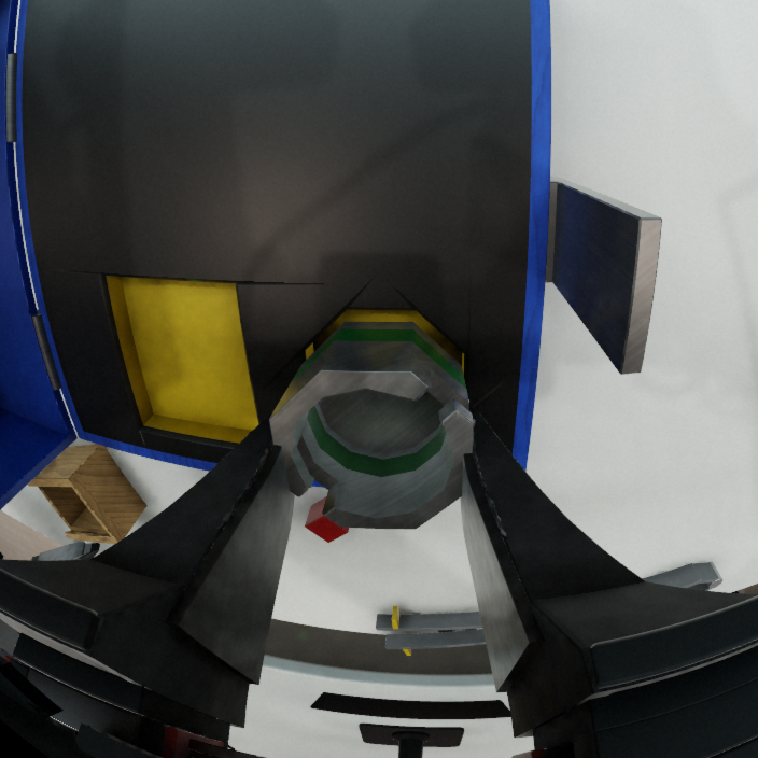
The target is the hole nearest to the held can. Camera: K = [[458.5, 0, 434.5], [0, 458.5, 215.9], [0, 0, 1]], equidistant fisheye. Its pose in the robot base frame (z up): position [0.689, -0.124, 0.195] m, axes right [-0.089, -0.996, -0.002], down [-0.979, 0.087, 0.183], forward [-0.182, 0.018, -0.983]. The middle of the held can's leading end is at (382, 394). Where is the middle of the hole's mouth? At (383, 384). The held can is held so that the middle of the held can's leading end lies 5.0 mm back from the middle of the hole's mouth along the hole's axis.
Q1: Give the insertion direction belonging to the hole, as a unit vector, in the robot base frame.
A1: [0.00, 0.00, -1.00]
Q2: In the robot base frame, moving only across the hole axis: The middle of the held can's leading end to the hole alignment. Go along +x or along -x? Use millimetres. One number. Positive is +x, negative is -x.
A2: 0.1
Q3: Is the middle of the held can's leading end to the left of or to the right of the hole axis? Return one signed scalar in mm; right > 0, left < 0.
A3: 0.3
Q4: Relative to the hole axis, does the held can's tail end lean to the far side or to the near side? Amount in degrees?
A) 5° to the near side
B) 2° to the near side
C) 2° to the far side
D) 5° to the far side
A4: A
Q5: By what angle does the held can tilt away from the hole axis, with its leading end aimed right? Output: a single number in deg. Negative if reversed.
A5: -1
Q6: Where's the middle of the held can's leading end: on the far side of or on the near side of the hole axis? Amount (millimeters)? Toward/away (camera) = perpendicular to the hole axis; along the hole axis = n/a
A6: Far side, 0.1 mm
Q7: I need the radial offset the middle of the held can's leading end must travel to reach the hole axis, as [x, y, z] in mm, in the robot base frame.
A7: [0.1, 0.2, 0.0]
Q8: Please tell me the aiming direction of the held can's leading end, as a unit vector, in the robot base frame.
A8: [-0.09, 0.04, -1.00]
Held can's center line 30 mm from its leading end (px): (371, 459)
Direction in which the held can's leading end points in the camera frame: [-0.03, -0.09, 1.00]
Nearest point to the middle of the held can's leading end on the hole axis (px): (381, 394)
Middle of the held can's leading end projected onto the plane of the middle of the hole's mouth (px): (384, 385)
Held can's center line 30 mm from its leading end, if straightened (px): (367, 469)
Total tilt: 6°
